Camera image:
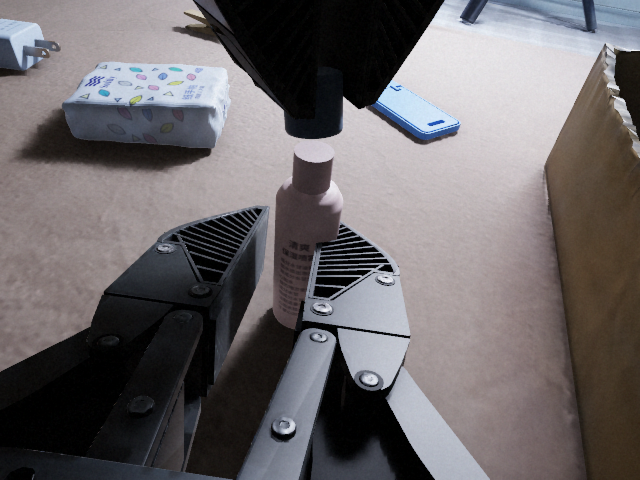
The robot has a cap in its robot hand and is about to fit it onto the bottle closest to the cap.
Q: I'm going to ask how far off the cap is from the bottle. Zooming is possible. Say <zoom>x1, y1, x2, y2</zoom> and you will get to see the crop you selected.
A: <zoom>260, 60, 380, 180</zoom>
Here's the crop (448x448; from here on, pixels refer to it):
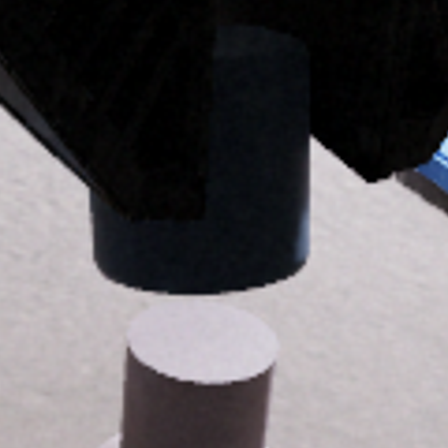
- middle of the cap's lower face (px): [202, 266]
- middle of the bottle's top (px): [202, 339]
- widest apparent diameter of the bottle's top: 152 px
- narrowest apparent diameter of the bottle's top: 80 px
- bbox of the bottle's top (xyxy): [127, 300, 278, 381]
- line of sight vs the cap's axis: 74 degrees
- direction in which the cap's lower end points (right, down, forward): [0.03, 0.86, 0.50]
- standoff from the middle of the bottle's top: 0.8 cm
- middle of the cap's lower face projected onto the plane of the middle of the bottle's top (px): [193, 367]
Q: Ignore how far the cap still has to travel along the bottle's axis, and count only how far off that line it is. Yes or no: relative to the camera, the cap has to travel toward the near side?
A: No
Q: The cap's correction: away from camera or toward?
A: Away from the camera.
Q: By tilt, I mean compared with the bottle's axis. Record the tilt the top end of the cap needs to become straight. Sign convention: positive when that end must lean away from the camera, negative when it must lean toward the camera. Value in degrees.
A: -12°
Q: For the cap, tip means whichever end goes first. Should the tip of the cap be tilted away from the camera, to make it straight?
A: Yes
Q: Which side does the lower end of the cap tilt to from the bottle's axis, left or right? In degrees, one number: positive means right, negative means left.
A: 7
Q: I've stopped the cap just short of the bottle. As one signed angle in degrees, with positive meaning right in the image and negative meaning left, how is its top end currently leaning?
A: -7°
